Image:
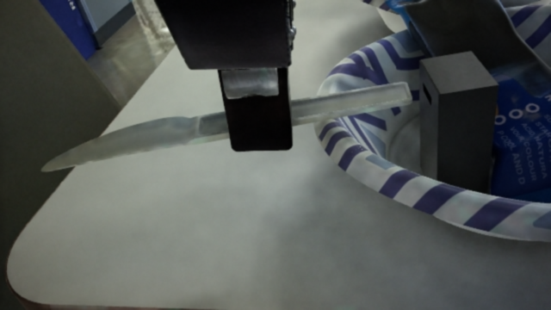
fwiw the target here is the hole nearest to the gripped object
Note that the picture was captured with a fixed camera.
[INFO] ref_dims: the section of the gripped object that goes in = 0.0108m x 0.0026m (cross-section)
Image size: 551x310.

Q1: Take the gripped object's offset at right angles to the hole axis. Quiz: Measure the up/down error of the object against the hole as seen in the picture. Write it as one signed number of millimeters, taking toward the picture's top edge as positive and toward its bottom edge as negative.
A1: +1 mm
